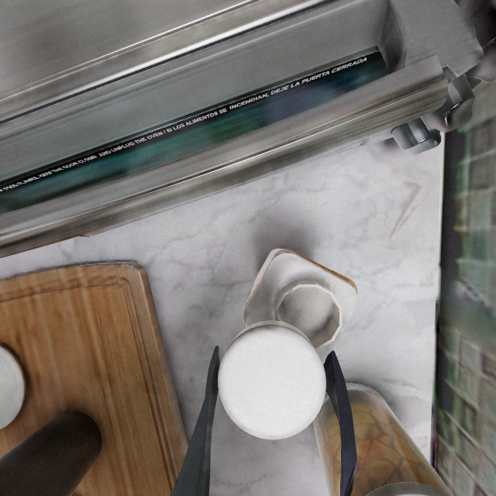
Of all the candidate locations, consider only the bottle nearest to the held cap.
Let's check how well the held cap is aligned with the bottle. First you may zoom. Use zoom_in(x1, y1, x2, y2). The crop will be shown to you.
zoom_in(110, 220, 370, 480)
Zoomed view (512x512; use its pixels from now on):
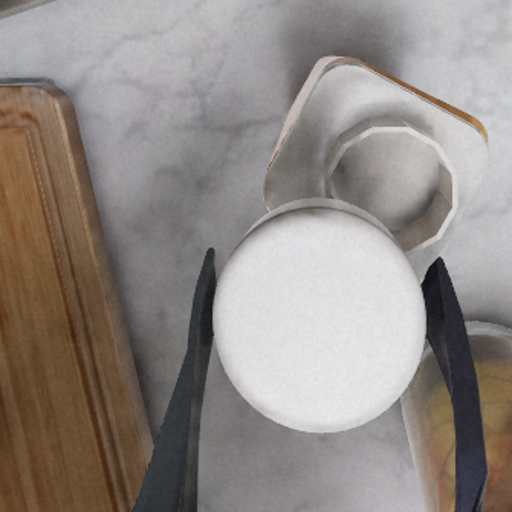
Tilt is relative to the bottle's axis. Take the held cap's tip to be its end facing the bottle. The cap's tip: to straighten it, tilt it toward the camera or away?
Toward, by 9°.
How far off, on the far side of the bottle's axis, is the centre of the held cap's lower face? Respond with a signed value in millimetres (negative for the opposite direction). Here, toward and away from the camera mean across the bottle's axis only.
9.9
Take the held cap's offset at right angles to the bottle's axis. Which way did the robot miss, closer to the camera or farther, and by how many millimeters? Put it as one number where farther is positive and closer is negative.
+9.9 mm
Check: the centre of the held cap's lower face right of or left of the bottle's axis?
Left
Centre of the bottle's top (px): (391, 192)
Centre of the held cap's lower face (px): (318, 292)
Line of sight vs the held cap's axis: 15 degrees
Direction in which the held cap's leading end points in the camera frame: [0.07, 0.12, 0.99]
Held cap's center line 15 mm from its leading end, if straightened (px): (319, 326)
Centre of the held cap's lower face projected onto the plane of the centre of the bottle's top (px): (317, 243)
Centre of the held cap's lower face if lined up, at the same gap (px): (410, 230)
